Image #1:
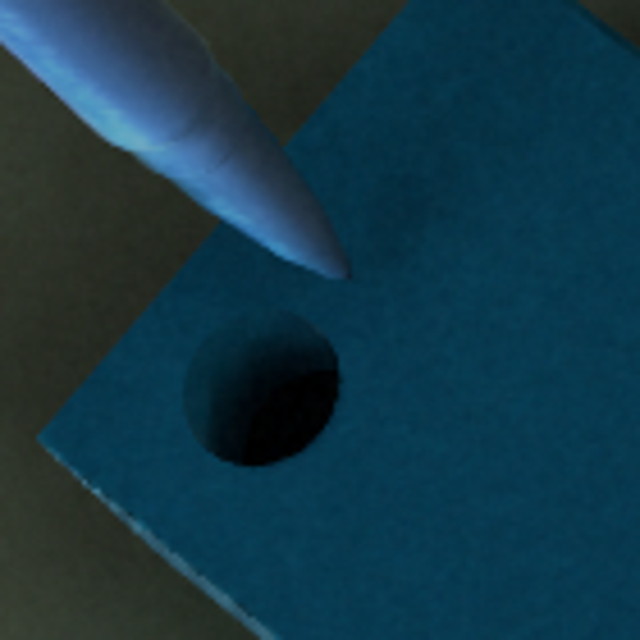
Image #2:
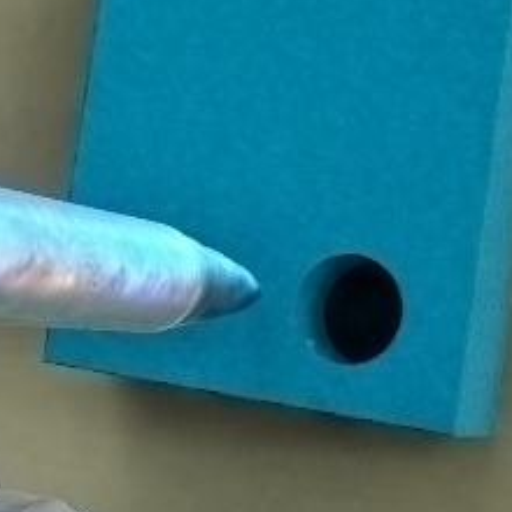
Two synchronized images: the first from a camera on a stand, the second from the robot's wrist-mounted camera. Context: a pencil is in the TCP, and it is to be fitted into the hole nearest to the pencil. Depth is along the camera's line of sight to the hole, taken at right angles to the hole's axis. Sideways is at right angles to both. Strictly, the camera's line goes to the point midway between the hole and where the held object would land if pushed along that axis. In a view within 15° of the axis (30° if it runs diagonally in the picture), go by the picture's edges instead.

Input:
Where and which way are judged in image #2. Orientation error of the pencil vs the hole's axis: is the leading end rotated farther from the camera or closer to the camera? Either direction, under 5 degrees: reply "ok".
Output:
ok
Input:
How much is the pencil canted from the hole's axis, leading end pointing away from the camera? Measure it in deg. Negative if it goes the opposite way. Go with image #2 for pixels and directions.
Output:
1
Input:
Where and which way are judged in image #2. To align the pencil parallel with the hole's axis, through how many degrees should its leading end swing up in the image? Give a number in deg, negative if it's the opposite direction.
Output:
-1
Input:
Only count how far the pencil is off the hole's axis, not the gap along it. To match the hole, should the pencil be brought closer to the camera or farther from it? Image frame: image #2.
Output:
Closer
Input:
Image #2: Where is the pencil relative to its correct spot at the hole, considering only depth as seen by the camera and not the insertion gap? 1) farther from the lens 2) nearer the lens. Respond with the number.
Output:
1
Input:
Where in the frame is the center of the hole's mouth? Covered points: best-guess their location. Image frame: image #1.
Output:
(261, 387)
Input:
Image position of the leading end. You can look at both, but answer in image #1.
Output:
(346, 275)
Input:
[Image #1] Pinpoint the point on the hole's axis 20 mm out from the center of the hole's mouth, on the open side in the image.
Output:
(143, 269)
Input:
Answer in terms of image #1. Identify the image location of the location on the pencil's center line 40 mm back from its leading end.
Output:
(95, 26)
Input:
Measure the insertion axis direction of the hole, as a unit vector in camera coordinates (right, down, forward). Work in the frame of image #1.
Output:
[0.38, 0.37, 0.85]
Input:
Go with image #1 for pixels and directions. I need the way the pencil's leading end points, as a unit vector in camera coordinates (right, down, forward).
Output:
[0.40, 0.37, 0.84]
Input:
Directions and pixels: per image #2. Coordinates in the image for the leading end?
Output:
(258, 292)
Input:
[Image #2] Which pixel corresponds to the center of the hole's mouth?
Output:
(348, 308)
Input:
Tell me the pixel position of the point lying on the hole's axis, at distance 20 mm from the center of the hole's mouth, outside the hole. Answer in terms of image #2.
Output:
(290, 295)
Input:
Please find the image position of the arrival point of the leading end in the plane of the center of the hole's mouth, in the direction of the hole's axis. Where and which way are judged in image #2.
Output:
(262, 293)
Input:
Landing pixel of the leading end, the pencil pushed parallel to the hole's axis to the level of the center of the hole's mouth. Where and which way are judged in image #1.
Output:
(353, 283)
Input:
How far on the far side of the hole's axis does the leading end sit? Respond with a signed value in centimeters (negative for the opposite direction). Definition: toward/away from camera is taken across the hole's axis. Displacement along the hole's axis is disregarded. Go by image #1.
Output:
0.1
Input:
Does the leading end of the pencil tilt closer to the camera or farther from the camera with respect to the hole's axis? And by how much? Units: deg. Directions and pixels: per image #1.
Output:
Closer, 1 degree
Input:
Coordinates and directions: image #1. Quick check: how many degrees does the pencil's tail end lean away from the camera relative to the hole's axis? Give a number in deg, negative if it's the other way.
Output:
1
